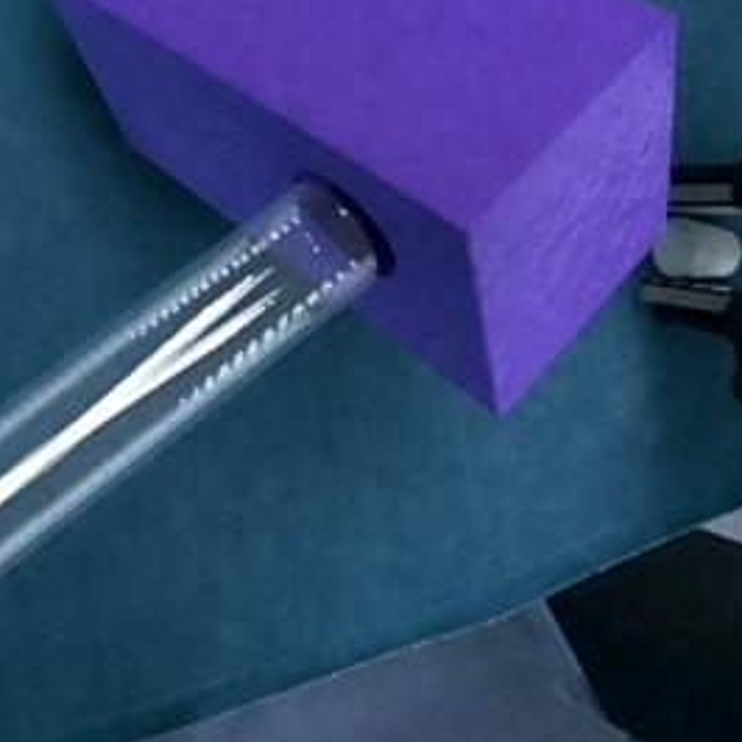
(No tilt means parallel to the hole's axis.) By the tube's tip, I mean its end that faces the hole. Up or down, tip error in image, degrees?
Down 5°
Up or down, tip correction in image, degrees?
Up 5°
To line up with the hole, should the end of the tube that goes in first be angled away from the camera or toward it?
toward
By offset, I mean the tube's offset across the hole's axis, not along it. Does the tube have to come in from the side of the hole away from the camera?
No
